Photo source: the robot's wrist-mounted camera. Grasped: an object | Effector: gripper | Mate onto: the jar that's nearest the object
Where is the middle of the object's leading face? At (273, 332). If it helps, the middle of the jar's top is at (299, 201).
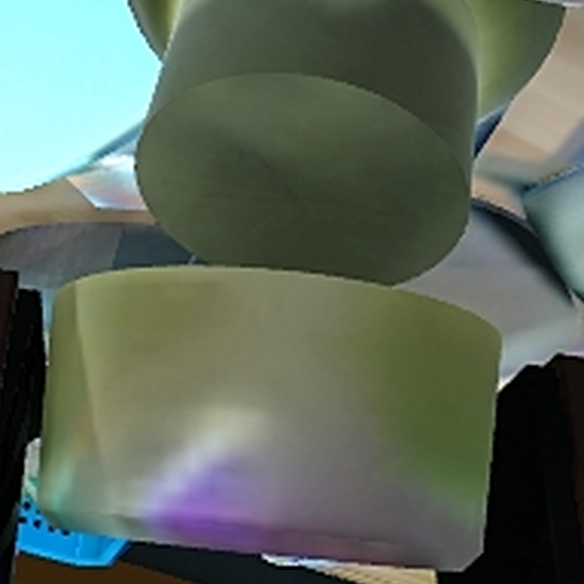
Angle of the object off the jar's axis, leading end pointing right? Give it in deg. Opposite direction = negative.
-5

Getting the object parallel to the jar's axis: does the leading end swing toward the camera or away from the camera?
away

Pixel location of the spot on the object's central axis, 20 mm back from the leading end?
(254, 520)

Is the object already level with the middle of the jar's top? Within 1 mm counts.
no

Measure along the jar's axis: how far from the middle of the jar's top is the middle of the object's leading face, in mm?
17.7 mm

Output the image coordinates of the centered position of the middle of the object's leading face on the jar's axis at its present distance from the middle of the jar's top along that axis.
(275, 333)

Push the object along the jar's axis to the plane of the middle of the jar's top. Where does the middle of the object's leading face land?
(298, 200)
